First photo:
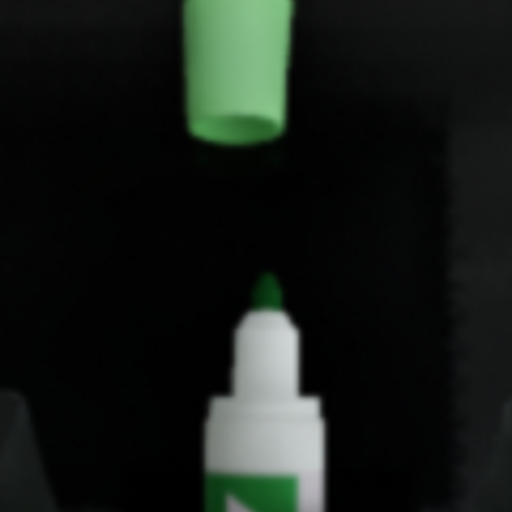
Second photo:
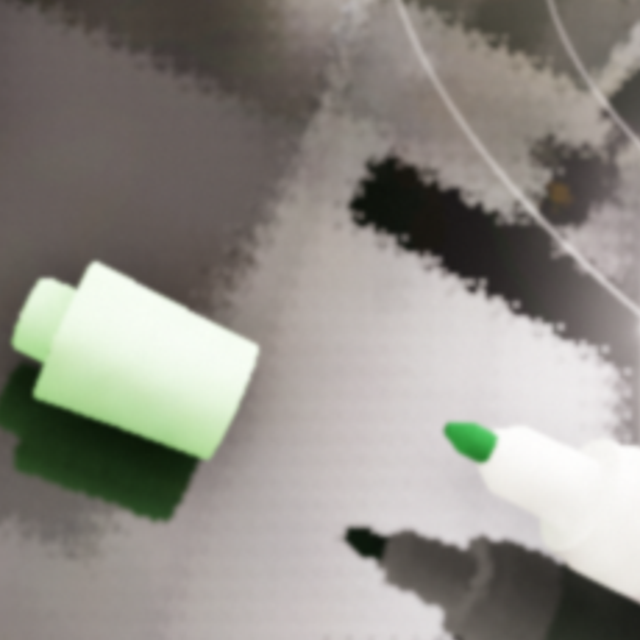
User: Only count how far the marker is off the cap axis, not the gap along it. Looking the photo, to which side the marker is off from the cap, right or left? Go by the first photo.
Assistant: Right
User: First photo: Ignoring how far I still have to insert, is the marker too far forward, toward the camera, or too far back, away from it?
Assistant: It's too far forward.
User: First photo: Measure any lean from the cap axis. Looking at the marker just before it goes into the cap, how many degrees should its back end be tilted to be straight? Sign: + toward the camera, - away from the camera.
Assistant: +4°
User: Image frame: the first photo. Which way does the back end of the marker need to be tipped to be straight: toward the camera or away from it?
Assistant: The back end needs to be tipped toward the camera.
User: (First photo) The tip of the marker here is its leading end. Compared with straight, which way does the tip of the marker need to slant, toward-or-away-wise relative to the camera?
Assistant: Away from the camera
